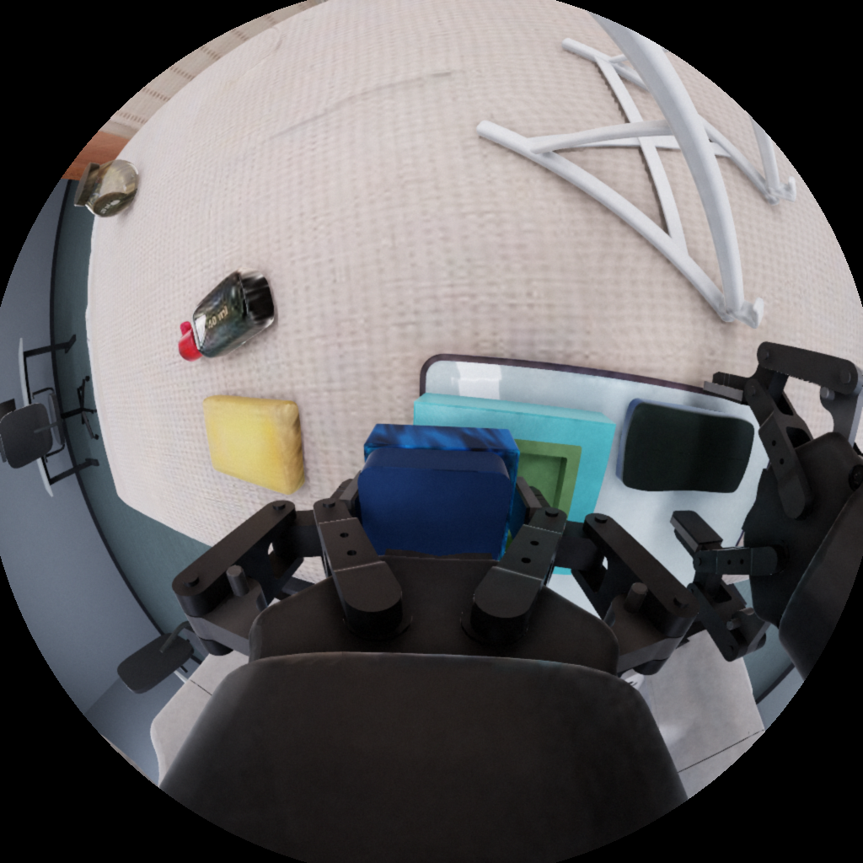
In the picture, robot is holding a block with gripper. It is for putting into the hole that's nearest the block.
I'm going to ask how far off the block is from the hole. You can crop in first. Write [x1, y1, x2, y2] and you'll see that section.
[230, 170, 650, 590]
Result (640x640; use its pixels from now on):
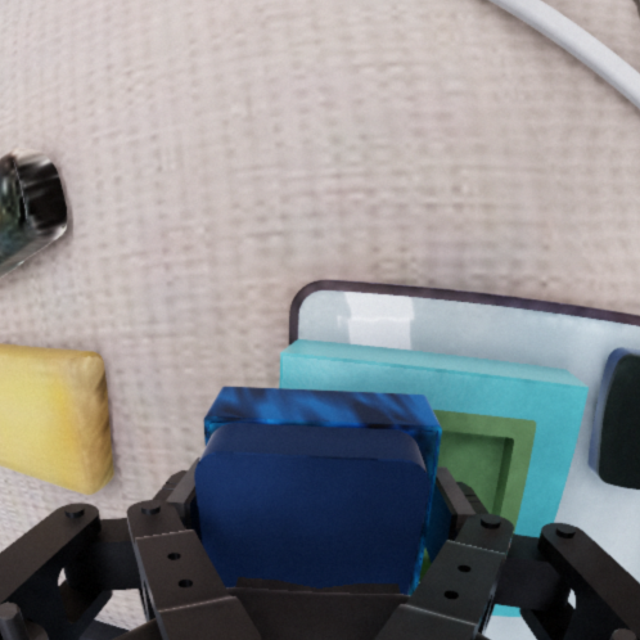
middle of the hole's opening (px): (413, 511)
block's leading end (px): (323, 478)
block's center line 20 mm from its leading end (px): (322, 513)
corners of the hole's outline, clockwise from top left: (327, 416), (521, 439), (481, 588), (316, 567)
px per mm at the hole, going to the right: 2.6
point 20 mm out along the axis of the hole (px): (412, 540)
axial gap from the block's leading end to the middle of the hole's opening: 0.018 m
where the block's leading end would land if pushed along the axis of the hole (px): (331, 457)

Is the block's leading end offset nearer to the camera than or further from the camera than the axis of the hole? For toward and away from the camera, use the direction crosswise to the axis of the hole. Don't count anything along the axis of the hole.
nearer

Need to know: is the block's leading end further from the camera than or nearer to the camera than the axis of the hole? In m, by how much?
nearer, 0.017 m

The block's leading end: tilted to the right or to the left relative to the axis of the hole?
left

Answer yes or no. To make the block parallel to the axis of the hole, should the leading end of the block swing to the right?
yes

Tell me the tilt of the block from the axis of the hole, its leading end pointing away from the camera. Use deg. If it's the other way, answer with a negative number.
-4

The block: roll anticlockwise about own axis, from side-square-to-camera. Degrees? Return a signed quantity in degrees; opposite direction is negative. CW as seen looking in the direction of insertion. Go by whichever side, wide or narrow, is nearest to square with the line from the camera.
-2
